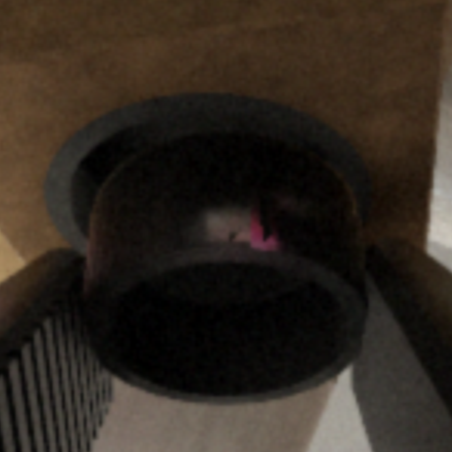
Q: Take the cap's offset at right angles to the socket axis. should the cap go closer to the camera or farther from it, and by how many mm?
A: farther from the camera, 1.8 mm
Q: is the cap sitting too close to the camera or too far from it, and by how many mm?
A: too close to the camera, 1.8 mm
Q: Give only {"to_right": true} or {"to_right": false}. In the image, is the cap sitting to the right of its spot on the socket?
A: {"to_right": true}
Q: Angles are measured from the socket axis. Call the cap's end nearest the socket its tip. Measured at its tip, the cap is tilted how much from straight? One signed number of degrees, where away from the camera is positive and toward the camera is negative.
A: +5.9°
